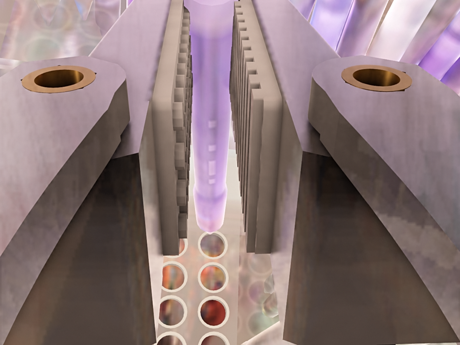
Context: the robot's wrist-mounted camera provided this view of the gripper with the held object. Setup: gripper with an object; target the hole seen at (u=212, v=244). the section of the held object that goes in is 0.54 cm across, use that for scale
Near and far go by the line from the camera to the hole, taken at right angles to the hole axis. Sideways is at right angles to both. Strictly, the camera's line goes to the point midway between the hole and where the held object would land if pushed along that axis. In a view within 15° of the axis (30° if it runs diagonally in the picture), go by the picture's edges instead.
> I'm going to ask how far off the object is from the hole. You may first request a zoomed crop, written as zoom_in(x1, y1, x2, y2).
zoom_in(150, 190, 250, 290)
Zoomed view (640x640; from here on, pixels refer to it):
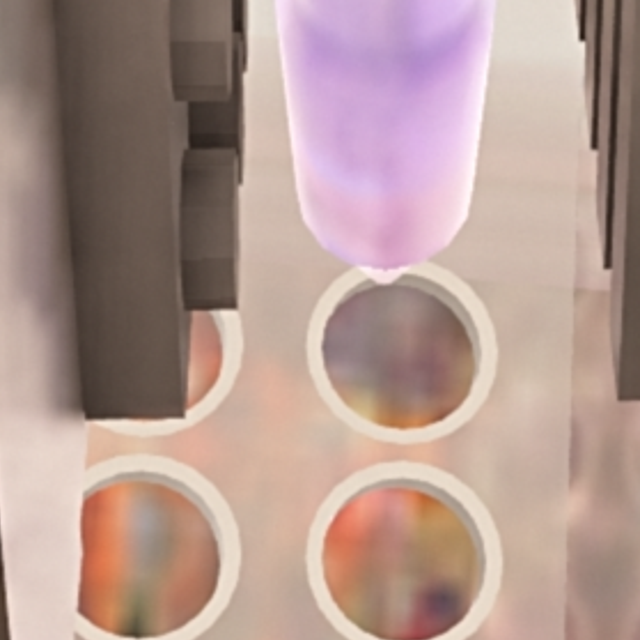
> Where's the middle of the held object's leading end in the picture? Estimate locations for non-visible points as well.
(384, 273)
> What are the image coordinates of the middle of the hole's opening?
(402, 349)
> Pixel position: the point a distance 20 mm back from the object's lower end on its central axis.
(384, 163)
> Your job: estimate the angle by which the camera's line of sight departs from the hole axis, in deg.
19.2
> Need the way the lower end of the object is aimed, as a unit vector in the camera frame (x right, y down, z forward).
[-0.04, 0.43, 0.90]
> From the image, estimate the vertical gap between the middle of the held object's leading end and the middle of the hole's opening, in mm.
25.2
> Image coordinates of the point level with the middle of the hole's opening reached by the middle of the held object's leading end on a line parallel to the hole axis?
(330, 386)
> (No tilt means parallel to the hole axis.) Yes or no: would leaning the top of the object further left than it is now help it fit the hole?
no
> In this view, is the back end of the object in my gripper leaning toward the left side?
Yes
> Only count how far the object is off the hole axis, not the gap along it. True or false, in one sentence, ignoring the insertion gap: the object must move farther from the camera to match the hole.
True, it must move farther from the camera.
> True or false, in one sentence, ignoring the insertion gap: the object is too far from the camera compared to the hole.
False, it is not too far from the camera.
